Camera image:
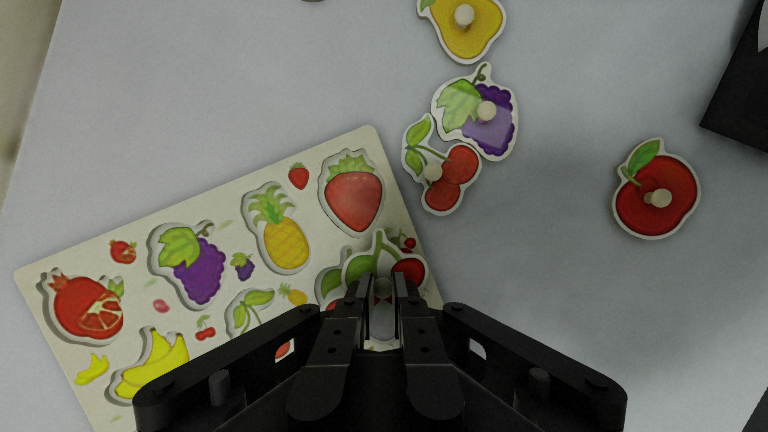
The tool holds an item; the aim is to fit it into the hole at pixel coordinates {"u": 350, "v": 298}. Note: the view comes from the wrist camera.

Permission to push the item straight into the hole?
Not yet. Shift the item 19.0 mm left and 21.6 mm away from the camera. Then guide it straight in.
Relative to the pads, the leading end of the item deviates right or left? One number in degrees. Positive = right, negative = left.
+0.1
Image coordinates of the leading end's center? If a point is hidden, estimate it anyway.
[381, 286]
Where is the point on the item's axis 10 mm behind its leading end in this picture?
[380, 292]
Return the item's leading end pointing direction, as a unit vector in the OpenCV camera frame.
[0.01, -0.07, 1.00]
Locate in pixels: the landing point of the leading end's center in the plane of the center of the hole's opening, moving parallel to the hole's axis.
[381, 277]
